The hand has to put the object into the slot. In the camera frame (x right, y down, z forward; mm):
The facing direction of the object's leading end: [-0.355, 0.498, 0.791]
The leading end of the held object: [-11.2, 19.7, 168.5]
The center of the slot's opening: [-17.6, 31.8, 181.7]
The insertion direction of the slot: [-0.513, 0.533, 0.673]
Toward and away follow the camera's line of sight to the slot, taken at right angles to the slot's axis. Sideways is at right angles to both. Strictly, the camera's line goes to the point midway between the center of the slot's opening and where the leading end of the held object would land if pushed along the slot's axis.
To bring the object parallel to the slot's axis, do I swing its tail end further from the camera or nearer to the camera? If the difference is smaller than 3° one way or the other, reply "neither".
further
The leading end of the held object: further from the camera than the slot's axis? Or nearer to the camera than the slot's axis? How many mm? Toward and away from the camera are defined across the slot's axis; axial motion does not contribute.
nearer, 1.2 mm
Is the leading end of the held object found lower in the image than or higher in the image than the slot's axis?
higher
